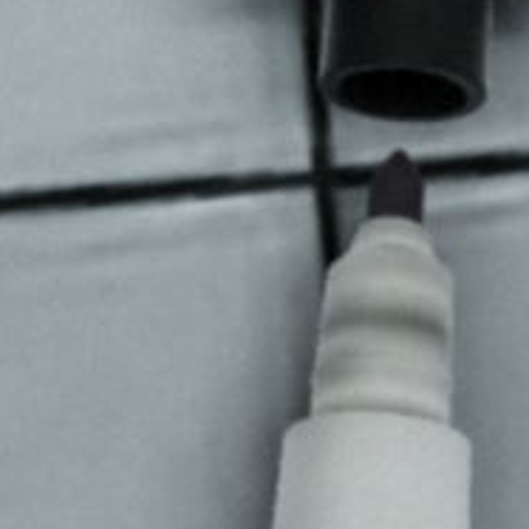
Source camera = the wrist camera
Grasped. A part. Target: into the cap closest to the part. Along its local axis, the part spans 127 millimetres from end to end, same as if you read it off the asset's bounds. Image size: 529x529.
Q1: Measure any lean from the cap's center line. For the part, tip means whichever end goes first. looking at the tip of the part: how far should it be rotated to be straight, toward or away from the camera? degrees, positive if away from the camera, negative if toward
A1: -10°
